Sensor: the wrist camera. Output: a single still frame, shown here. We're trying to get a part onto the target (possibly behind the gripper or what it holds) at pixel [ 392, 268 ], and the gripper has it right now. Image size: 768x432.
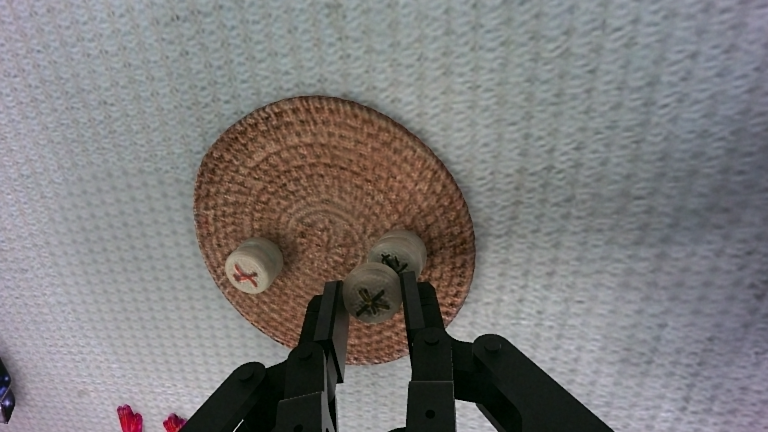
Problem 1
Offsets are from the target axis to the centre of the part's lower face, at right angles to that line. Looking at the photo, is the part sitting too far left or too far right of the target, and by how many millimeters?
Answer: Too far left, 4.7 mm

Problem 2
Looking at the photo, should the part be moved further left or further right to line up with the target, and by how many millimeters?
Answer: Further right, 4.7 mm

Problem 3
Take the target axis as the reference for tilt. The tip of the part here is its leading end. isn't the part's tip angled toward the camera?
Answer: no

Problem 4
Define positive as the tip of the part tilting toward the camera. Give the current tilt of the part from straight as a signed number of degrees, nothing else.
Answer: -15

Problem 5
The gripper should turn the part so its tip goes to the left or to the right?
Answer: So the tip goes to the right.

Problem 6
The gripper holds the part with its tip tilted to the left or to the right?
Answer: The tip is tilted to the left.

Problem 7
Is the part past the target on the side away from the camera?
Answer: Yes

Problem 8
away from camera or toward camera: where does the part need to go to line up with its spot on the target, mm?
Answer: toward camera, 4.6 mm

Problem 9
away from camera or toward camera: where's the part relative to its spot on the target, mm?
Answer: away from camera, 4.6 mm
